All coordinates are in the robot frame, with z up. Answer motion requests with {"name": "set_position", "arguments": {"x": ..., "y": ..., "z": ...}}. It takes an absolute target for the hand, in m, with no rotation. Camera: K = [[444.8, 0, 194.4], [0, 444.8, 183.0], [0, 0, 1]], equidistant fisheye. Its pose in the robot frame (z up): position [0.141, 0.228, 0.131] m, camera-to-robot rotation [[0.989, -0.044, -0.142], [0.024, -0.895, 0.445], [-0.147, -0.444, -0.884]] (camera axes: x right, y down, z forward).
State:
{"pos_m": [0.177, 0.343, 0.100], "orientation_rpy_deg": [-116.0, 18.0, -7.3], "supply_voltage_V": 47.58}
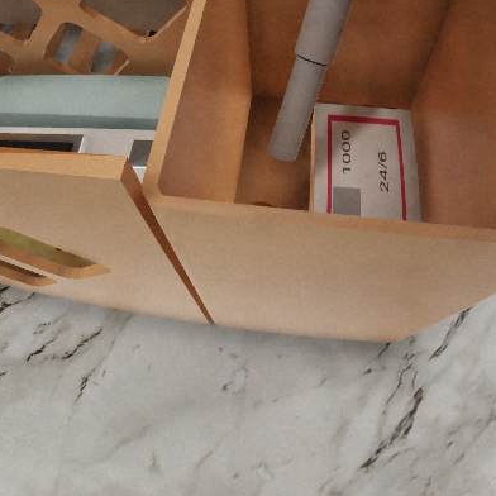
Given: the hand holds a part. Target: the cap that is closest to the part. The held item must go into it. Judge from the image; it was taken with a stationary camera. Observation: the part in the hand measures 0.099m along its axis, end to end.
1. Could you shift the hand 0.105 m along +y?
{"name": "set_position", "arguments": {"x": 0.177, "y": 0.448, "z": 0.100}}

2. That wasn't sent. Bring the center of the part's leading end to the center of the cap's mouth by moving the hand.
{"name": "set_position", "arguments": {"x": 0.173, "y": 0.331, "z": 0.092}}
